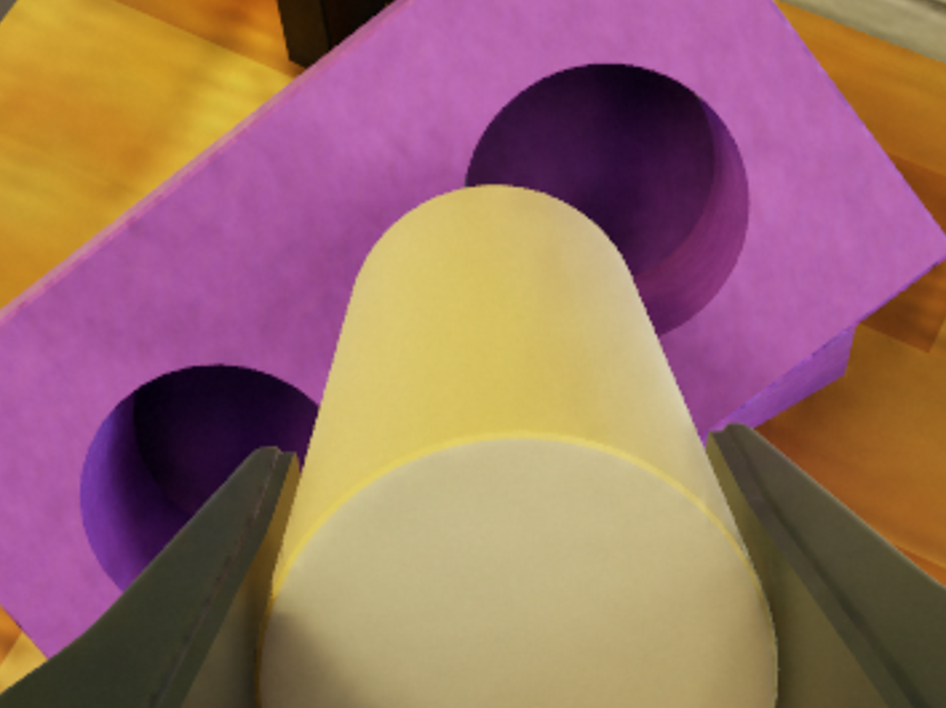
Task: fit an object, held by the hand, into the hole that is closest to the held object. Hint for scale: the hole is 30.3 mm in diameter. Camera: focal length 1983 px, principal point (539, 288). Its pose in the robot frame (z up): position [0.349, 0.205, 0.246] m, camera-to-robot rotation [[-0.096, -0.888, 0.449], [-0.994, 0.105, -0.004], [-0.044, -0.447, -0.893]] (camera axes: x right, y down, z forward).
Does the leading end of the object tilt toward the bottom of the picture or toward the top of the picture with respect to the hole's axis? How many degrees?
0°

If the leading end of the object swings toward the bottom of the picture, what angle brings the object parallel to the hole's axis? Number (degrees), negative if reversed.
0

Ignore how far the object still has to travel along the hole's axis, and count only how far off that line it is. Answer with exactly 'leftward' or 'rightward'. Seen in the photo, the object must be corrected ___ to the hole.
rightward

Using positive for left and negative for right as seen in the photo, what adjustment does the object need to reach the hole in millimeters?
-11.9 mm

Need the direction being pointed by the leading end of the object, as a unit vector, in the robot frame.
[0.62, 0.01, -0.78]

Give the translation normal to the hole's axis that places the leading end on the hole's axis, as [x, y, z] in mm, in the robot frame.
[7.0, -12.9, 5.6]

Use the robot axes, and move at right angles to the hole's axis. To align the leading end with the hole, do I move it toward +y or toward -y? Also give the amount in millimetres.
-y, 12.9 mm

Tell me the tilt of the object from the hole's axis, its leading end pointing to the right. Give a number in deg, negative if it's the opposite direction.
-1

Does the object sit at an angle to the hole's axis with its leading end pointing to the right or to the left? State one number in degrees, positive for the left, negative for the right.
1

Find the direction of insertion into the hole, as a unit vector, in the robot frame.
[0.62, 0.00, -0.78]

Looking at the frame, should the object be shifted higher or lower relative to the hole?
Higher

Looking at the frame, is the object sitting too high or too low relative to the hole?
Too low
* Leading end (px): (494, 328)
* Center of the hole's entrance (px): (606, 207)
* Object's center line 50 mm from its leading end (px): (503, 474)
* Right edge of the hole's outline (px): (749, 206)
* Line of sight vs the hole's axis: 10°
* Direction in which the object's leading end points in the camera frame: [-0.04, -0.20, 0.98]
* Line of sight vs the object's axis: 13°
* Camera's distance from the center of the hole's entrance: 20.9 cm

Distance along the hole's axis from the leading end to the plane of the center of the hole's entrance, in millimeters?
Unclear from nearly end-on: roughly 0 to 19 mm. A side view would settle it.
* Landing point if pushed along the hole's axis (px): (494, 302)
